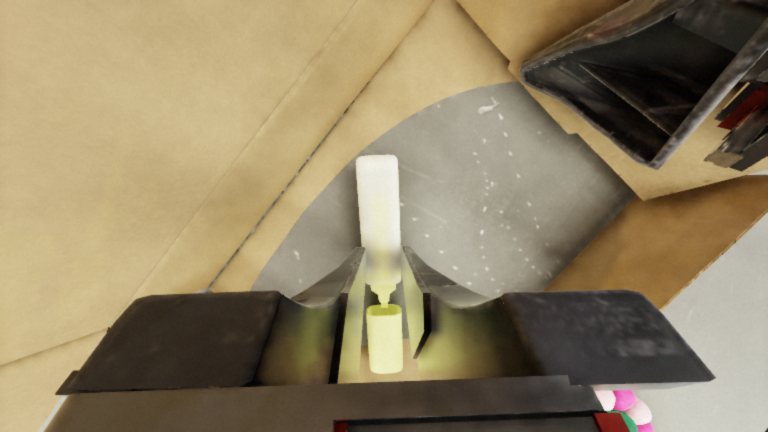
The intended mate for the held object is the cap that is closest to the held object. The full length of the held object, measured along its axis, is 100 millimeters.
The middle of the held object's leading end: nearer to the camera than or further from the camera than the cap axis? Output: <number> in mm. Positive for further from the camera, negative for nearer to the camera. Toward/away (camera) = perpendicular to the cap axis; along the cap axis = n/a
+0.1

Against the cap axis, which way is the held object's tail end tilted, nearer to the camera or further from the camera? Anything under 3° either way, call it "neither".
Nearer

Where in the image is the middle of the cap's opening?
(383, 309)

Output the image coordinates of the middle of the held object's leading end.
(384, 307)

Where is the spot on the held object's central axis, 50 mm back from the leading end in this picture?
(380, 239)

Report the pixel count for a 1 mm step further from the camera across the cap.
0.7

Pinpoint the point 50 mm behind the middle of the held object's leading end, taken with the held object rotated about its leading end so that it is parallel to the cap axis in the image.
(381, 234)
